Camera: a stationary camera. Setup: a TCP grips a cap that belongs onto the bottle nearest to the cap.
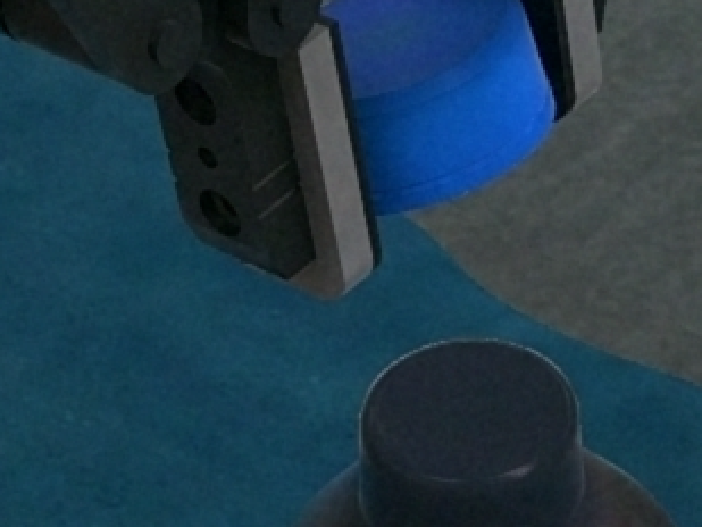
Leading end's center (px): (416, 141)
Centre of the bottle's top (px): (468, 406)
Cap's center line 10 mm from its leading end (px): (393, 69)
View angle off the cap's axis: 63°
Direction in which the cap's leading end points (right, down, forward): [0.28, 0.82, 0.50]
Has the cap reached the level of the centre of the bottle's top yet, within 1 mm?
No
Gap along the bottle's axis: 38 mm
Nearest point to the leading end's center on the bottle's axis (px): (456, 175)
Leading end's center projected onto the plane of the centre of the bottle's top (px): (430, 371)
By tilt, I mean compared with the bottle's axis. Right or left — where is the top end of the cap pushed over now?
It is pushed over to the left.
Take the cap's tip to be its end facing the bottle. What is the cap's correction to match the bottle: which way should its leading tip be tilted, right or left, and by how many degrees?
Left, 12 degrees
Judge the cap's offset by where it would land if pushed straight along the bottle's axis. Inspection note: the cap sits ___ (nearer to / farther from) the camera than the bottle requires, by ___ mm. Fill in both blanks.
Farther from, 7 mm
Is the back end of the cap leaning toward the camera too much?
No
